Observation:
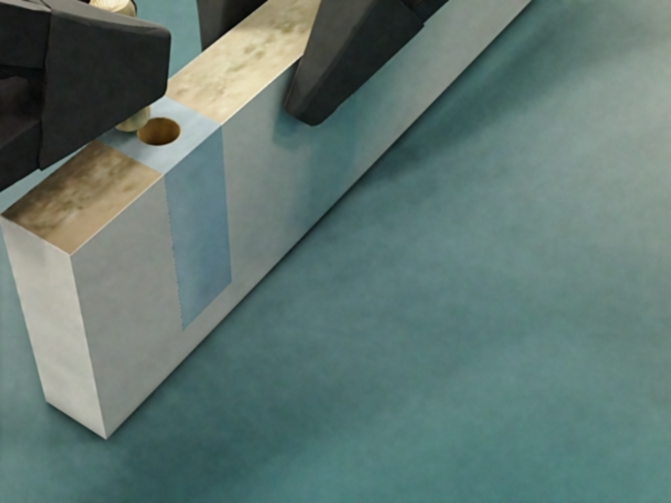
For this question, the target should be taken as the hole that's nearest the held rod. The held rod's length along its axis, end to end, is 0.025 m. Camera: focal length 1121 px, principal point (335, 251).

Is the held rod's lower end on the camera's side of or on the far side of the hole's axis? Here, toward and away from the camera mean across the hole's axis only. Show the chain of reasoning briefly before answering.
Bottom at (130, 120), hole at (158, 131)
Gap along the axis ≈ 1.6 mm
Pushed straight in, it lands at (131, 127)
Its miss has a component of 6.6 px away from the camera
Scale that way ≈ 3.54 px/mm
Offset = 6.6 / 3.54 = 1.9 mm
Answer: Far side
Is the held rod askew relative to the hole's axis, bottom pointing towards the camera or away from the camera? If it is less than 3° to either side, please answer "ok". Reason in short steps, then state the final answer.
If it were straight, the held rod would be seen about 50° from end-on
It's seen about 54° from end-on
Its top leans 54 - 50 = 4° away from the camera, so its bottom points towards the camera
Answer: Towards
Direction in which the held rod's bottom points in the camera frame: [0.02, 0.72, 0.69]
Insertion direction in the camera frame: [-0.05, 0.69, 0.73]
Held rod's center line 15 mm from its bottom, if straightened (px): (122, 53)
